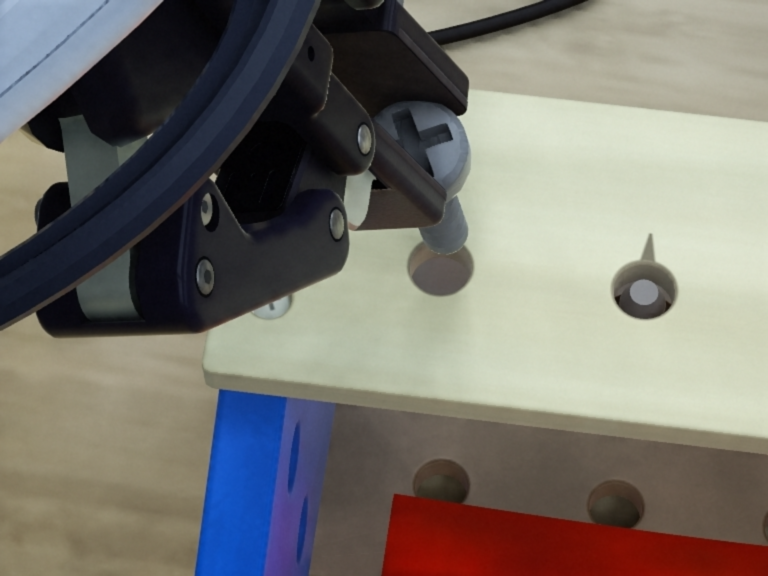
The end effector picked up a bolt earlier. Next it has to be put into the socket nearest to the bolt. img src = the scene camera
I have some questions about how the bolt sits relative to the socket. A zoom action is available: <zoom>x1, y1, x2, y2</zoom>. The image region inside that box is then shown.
<zoom>400, 190, 530, 320</zoom>
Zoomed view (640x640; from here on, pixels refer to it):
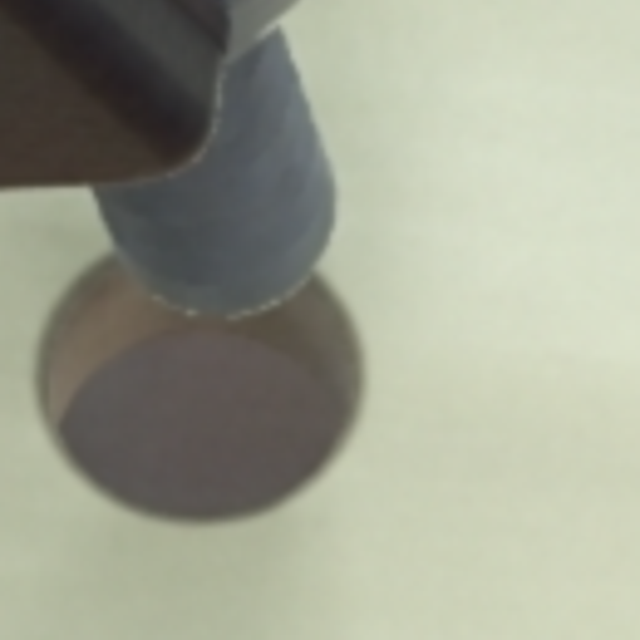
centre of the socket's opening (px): [199, 374]
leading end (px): [237, 247]
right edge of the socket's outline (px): [353, 374]
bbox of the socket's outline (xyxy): [47, 238, 352, 511]
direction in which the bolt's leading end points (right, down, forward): [0.15, 0.33, 0.93]
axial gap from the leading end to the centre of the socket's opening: 6.6 mm
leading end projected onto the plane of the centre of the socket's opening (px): [237, 321]
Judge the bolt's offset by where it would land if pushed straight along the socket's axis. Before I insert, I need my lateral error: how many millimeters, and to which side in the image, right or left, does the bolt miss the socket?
1.5 mm, right
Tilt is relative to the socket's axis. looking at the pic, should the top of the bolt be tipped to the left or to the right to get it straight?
right
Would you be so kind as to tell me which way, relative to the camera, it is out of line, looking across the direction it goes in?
Away from the camera
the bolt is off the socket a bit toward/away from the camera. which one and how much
away, 2.4 mm
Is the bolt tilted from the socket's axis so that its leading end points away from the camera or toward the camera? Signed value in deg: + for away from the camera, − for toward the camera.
7
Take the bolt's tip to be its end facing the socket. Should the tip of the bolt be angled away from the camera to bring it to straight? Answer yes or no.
no
